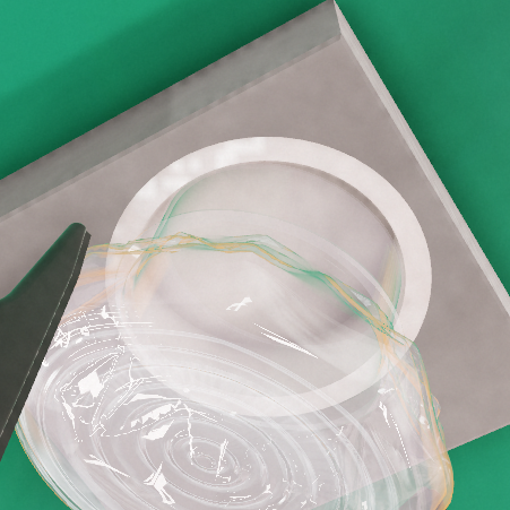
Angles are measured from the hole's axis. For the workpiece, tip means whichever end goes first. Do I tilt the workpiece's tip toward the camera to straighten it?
No.
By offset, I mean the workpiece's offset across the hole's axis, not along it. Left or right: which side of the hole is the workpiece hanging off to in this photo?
right
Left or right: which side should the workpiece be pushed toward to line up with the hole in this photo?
left
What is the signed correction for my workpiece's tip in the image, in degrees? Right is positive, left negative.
-16°
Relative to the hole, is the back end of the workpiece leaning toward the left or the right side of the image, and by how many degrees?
Toward the left side, 16 degrees
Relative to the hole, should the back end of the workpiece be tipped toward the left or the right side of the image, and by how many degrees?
Toward the right side, 16 degrees
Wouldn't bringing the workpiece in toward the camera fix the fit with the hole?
No
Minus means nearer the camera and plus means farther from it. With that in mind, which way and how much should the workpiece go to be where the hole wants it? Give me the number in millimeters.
+10.4 mm
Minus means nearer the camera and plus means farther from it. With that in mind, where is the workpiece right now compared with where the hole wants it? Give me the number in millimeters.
-10.4 mm
